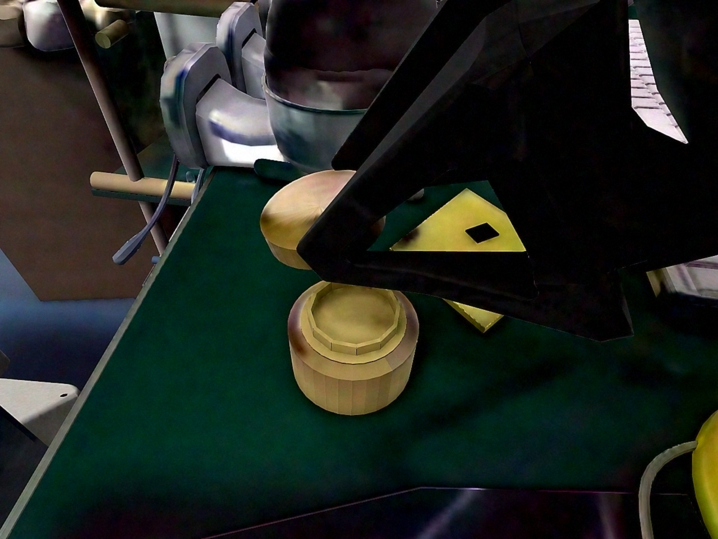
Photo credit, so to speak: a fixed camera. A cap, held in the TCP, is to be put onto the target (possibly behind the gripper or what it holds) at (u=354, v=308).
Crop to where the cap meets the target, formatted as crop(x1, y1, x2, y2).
crop(220, 130, 450, 360)
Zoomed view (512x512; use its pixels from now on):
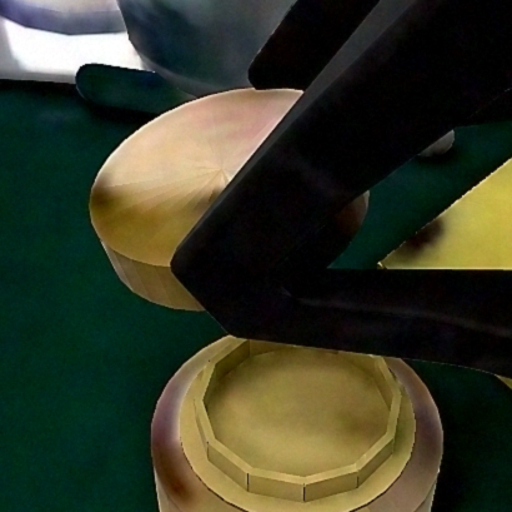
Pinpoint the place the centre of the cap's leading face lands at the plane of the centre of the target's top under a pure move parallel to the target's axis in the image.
[241, 351]
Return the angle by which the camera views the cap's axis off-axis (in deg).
52°
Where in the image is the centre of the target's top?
[298, 396]
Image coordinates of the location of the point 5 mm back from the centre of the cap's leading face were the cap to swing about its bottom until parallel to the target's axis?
[236, 186]
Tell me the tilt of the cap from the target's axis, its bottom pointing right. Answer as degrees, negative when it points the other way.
14
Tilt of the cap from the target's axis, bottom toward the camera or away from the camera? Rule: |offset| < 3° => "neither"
neither
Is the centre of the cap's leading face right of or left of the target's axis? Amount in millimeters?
Left, 9.7 mm
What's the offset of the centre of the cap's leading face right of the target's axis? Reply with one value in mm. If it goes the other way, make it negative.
-9.7
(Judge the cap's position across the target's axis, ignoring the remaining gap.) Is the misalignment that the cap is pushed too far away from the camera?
Yes
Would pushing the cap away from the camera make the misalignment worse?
Yes
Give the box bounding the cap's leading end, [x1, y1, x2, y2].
[110, 130, 368, 311]
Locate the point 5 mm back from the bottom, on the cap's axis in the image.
[228, 187]
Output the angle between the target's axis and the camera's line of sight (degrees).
40°
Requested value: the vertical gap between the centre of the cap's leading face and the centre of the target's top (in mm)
30.7 mm
